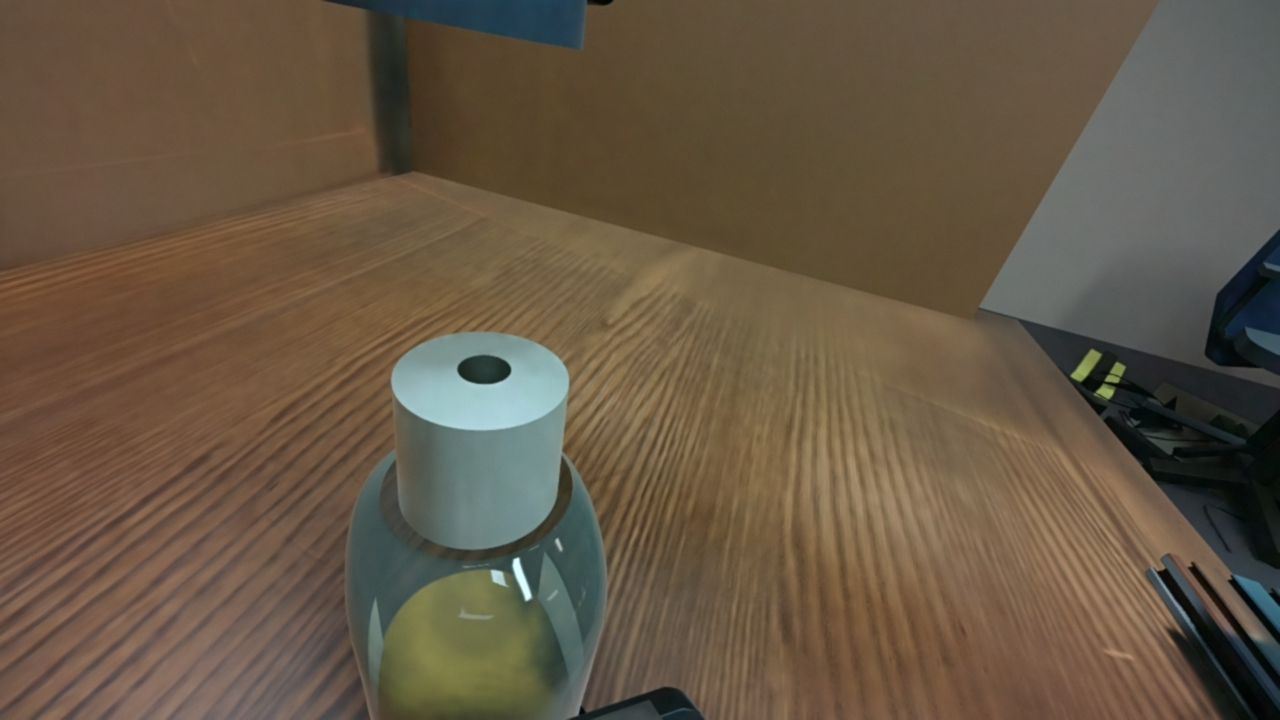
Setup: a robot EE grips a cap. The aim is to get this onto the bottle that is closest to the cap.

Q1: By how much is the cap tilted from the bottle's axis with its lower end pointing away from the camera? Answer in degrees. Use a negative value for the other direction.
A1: -1
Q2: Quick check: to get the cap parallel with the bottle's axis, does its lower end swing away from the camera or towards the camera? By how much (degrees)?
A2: 1 degree away
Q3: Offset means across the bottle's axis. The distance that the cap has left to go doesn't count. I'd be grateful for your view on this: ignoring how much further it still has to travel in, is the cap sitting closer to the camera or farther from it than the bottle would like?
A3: farther
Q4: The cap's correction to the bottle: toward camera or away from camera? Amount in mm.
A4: Toward camera, 4 mm.
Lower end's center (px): [439, 21]
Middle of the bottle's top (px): [484, 369]
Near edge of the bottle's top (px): [487, 425]
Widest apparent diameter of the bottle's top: 178 px
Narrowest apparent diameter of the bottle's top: 97 px
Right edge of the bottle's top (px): [569, 369]
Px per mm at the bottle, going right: 6.8
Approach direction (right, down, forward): [-0.18, 0.83, 0.52]
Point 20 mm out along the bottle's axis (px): [487, 246]
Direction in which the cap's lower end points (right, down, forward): [-0.17, 0.84, 0.51]
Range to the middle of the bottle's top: 8.3 cm
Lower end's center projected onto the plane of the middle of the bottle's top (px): [446, 353]
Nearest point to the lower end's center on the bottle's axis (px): [493, 33]
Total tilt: 1 degree
